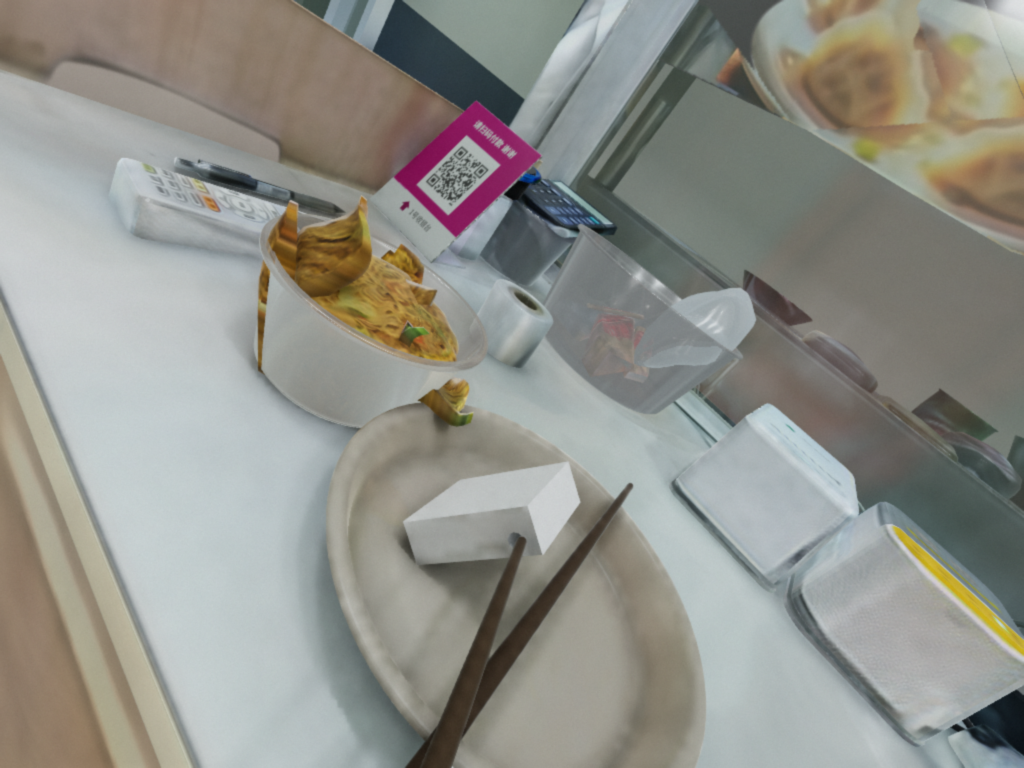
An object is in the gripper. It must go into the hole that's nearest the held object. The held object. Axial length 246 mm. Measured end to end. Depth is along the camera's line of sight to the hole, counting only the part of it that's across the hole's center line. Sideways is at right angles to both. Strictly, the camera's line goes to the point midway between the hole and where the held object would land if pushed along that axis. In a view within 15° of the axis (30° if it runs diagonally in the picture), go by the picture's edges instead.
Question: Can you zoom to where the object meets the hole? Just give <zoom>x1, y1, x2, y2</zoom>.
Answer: <zoom>470, 500, 570, 600</zoom>
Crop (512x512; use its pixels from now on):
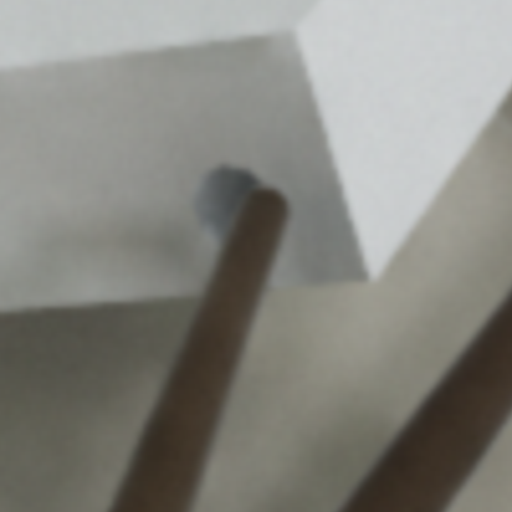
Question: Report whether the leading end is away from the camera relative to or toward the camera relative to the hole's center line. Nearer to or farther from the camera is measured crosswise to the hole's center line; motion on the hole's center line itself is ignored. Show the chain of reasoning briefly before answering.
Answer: Leading end at (269, 201), hole at (235, 208)
Gap along the axis ≈ 1.6 mm
Pushed straight in, it lands at (277, 190)
Its miss has a component of 42.1 px toward the camera
Scale that way ≈ 10.93 px/mm
Offset = 42.1 / 10.93 = 3.9 mm
Final answer: toward
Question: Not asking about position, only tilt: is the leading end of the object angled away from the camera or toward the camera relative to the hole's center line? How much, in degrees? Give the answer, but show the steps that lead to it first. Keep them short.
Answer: Leading end at (269, 201)
30 mm back along its center line: (179, 438)
If it were straight, that would be at (86, 421)
The difference has a component of 45.3 px toward the camera
At about 12.33 px/mm, that's 45.3 / 12.33 = 3.7 mm
Its rear end leans asin(3.7 / 30) = 7° that way, so its leading end points away from the camera
Final answer: away, 7 degrees
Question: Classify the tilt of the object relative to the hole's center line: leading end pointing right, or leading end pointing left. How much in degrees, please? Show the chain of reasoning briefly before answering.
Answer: Leading end at (269, 201)
30 mm back along its center line: (179, 438)
If it were straight, that would be at (86, 421)
The difference has a component of 81.4 px right
At about 16.23 px/mm, that's 81.4 / 16.23 = 5.0 mm
Its rear end leans asin(5.0 / 30) = 10° that way, so its leading end points left
Final answer: left, 10 degrees
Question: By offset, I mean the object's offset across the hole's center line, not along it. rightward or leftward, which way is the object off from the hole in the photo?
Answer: rightward
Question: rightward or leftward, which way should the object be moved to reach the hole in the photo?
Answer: leftward
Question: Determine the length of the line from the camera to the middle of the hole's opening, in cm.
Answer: 20.3 cm
